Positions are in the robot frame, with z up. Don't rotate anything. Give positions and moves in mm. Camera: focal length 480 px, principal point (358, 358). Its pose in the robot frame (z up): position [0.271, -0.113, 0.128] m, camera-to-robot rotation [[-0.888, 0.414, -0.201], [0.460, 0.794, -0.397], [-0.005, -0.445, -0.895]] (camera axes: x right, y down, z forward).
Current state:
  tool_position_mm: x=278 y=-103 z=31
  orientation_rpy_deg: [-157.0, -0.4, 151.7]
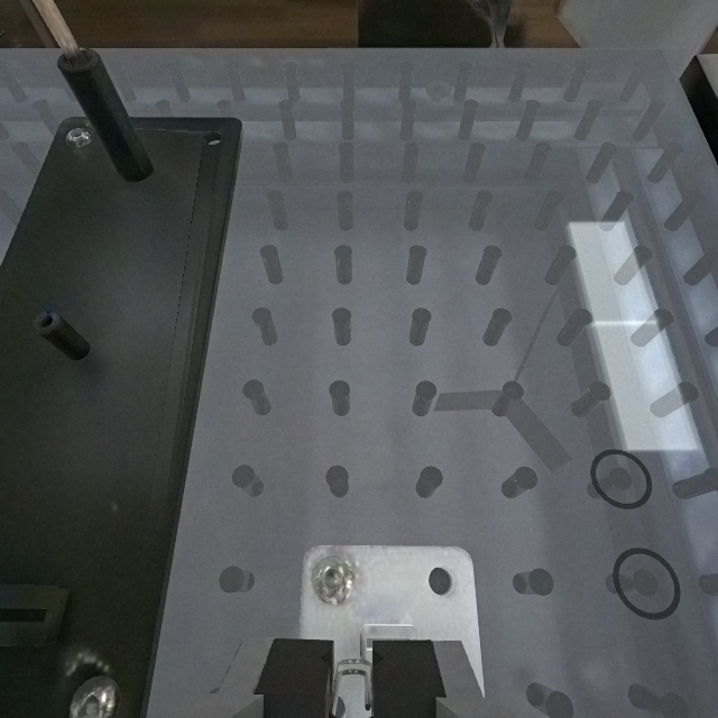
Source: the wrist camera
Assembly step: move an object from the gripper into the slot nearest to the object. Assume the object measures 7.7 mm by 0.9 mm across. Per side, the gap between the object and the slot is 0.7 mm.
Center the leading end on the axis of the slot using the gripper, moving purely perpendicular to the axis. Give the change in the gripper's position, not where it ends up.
x=-8 y=1 z=0
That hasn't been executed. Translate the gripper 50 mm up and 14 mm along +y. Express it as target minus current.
x=0 y=14 z=50
